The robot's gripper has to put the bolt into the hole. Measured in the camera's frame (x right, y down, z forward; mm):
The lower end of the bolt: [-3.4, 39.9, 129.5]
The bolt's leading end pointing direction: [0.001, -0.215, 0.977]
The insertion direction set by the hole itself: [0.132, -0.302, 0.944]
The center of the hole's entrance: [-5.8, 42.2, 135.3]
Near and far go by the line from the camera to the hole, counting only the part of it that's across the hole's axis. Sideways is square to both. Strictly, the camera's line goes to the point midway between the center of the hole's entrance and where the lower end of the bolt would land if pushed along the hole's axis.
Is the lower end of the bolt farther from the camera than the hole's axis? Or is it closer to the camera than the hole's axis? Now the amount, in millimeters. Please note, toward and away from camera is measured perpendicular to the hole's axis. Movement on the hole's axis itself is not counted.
4.6 mm closer
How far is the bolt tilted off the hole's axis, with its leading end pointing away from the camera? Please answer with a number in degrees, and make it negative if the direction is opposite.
7
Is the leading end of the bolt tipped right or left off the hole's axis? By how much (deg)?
6 degrees left
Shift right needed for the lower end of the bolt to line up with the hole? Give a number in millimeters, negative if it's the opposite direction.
-2.0
